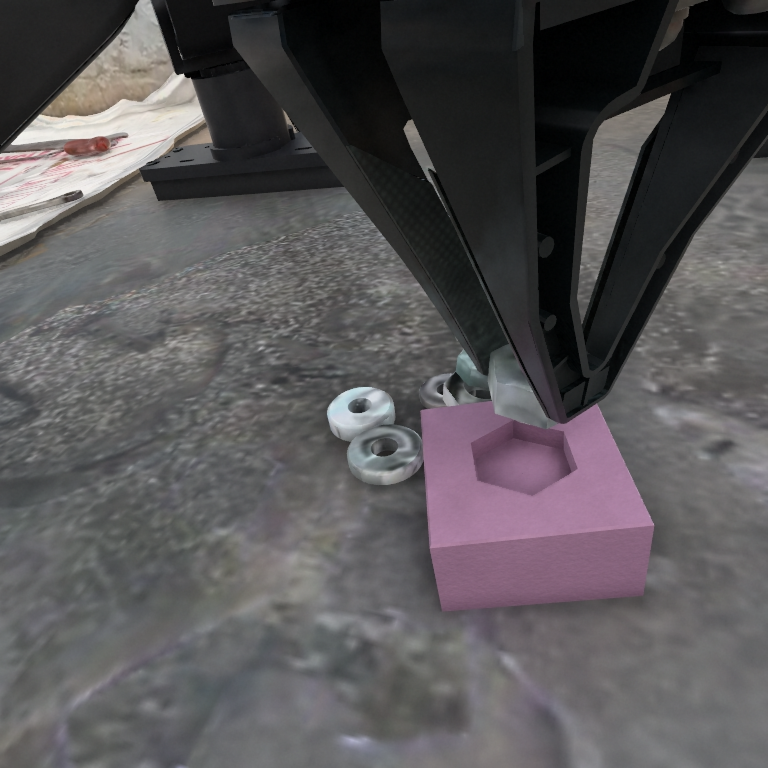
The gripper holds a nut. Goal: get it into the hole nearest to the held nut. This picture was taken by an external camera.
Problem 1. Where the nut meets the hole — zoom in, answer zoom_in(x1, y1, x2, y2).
zoom_in(380, 290, 650, 560)
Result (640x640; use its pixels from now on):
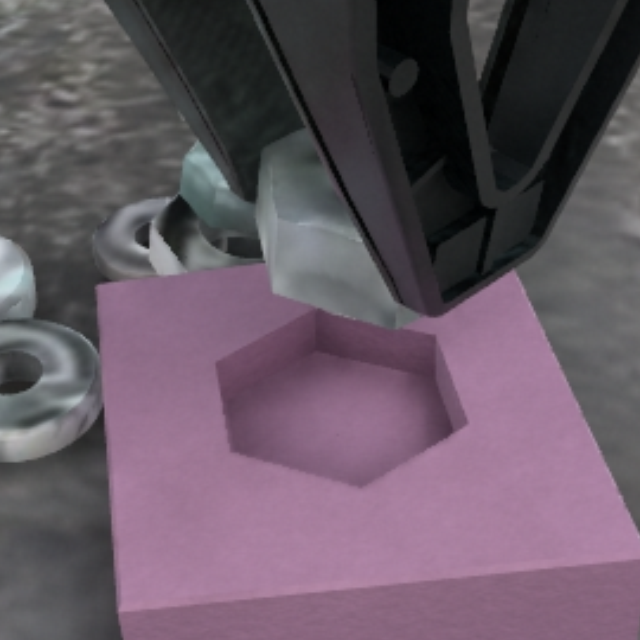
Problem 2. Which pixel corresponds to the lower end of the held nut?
(367, 255)
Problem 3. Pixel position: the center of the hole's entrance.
(335, 391)
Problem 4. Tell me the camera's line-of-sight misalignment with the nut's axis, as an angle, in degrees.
51 deg
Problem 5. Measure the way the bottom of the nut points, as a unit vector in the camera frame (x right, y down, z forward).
[0.06, 0.78, 0.62]
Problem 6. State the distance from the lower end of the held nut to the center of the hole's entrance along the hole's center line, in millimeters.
16 mm
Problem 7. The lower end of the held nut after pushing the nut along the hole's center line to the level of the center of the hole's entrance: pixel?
(370, 379)
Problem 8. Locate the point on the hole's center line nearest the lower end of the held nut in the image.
(330, 268)
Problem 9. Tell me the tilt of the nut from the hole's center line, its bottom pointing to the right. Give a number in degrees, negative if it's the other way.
-7
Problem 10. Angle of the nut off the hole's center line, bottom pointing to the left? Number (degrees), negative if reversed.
7
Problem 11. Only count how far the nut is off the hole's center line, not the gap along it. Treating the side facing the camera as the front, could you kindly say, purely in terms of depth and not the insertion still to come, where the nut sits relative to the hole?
Behind it
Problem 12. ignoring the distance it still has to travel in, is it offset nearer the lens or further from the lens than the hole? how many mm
further from the lens, 2 mm
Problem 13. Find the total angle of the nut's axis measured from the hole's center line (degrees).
7 deg
